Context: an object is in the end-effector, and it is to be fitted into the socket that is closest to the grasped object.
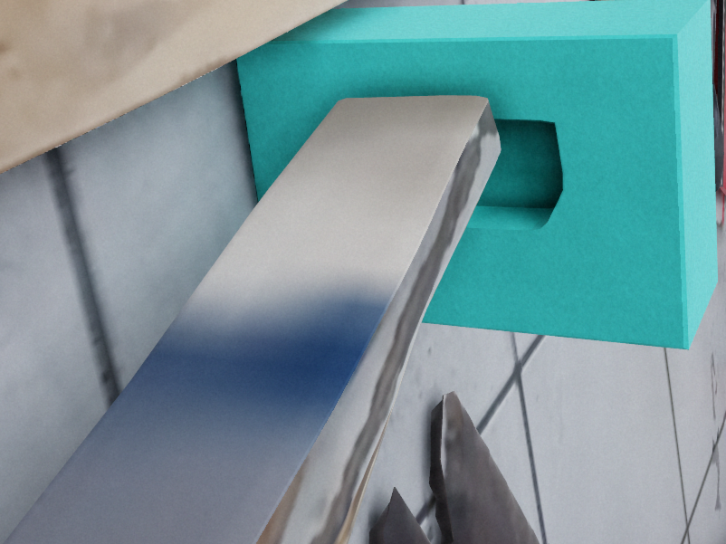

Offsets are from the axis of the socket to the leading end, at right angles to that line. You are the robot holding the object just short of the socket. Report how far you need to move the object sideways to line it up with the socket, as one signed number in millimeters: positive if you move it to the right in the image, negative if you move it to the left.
+9.6 mm
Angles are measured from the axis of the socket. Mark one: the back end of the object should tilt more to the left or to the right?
left
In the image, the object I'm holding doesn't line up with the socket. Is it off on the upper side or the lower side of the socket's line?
upper
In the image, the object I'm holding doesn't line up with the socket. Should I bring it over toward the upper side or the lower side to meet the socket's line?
lower
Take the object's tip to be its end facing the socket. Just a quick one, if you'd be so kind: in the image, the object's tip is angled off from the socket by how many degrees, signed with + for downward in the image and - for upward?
-15°
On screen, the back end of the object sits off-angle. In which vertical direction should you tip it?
Up
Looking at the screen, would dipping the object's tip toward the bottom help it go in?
Yes
